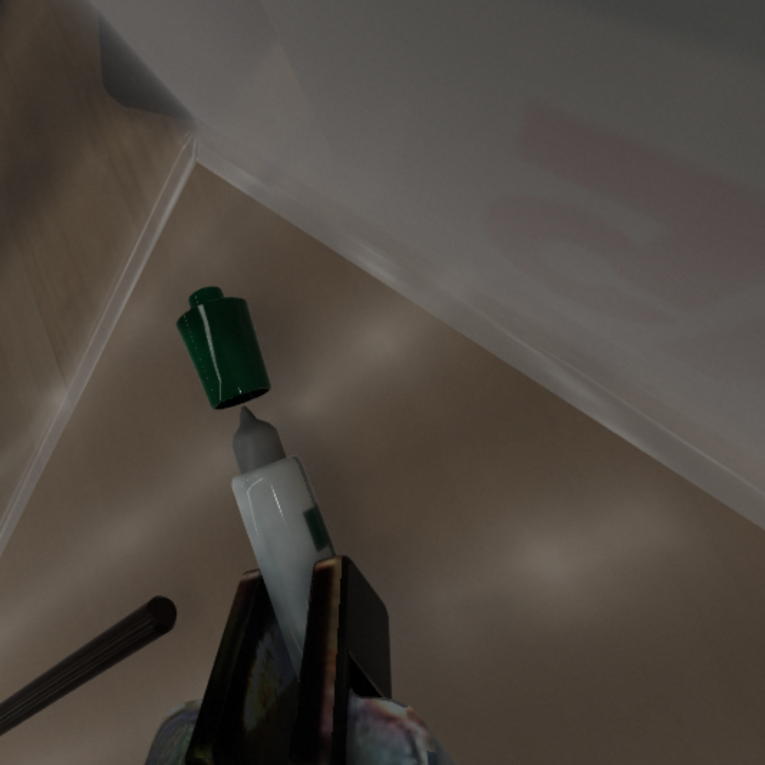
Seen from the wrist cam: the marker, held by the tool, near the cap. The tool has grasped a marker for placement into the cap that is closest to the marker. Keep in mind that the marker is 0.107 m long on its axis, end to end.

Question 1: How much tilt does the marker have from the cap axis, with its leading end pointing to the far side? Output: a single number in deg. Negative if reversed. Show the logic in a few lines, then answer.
If it were straight, the marker would be seen about 82° from end-on
It's seen about 82° from end-on
Its tail end leans 82 - 82 = 0°
Answer: 0
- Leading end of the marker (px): x=243, y=406
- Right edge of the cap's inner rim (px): x=269, y=389
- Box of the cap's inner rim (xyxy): [214, 388, 269, 409]
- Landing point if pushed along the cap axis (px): x=241, y=400
